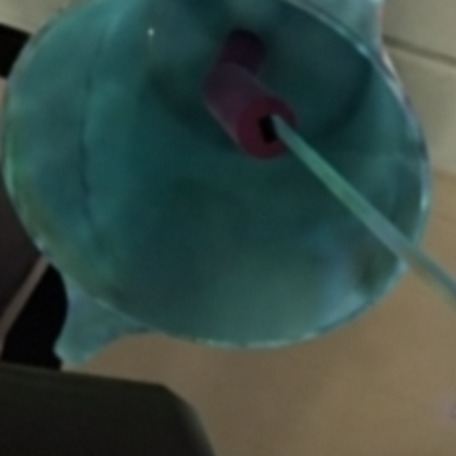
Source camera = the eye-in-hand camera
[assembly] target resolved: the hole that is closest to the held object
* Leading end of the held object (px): [276, 124]
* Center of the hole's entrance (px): [267, 129]
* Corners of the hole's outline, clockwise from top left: [257, 120], [270, 114], [277, 138], [265, 143]
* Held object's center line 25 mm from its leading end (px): [317, 160]
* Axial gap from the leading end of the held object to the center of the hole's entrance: 0.002 m
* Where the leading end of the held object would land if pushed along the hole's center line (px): [273, 121]

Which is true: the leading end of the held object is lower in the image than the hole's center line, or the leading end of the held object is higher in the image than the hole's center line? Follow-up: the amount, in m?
0.002 m higher
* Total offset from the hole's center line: 0.002 m
